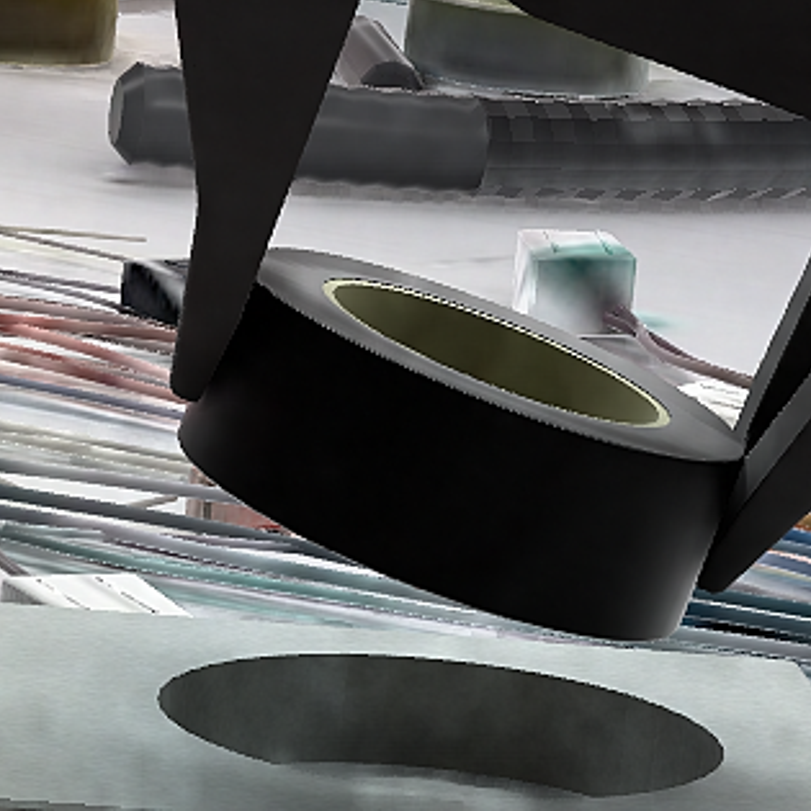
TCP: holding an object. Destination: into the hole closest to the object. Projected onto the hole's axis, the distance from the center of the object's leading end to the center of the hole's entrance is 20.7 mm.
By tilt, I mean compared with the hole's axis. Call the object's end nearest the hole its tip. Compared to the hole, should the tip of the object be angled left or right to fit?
Right.
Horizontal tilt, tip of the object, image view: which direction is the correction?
Right
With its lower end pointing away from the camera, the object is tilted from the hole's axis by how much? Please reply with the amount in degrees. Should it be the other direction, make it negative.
0.5
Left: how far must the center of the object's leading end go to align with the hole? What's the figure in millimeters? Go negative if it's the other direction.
-4
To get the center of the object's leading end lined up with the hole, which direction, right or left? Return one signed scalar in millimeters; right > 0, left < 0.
4
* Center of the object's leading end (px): (426, 531)
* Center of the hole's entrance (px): (440, 723)
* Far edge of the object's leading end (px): (433, 477)
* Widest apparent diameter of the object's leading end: 537 px
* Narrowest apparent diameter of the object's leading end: 111 px
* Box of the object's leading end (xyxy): [177, 423, 676, 645]
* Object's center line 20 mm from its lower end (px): (493, 360)
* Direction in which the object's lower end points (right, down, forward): [-0.35, 0.92, 0.17]
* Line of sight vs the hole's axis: 76.5°
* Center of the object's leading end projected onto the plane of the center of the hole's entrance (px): (407, 719)
